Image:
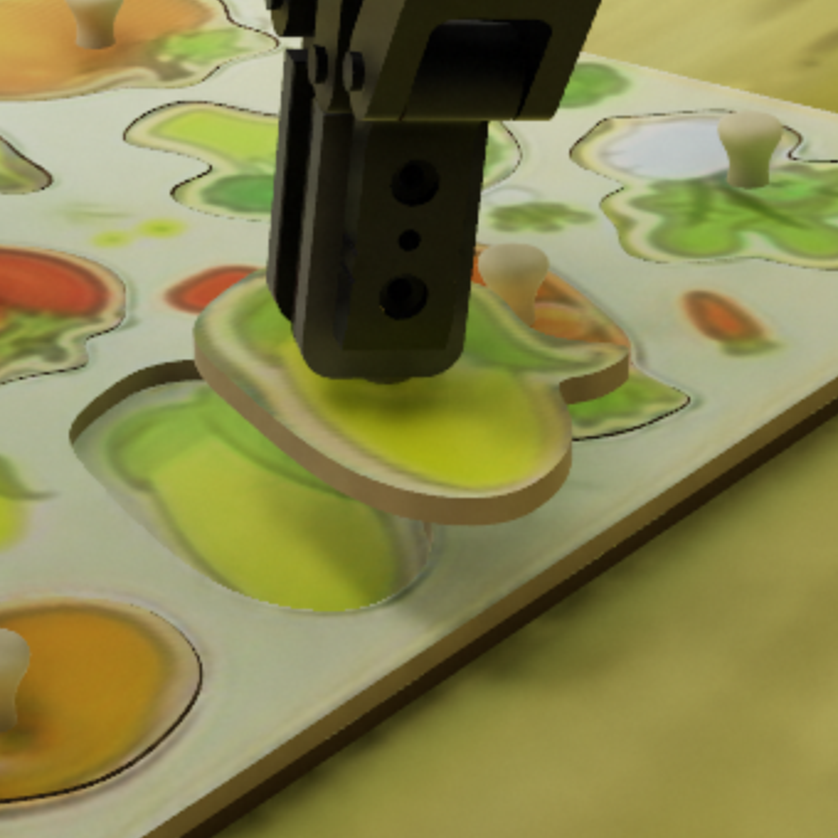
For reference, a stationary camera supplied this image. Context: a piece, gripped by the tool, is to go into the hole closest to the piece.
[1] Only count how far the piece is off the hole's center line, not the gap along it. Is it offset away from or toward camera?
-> Toward
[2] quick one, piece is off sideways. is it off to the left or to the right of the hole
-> to the right
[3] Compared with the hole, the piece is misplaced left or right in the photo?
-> Right
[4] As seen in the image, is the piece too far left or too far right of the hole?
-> Too far right
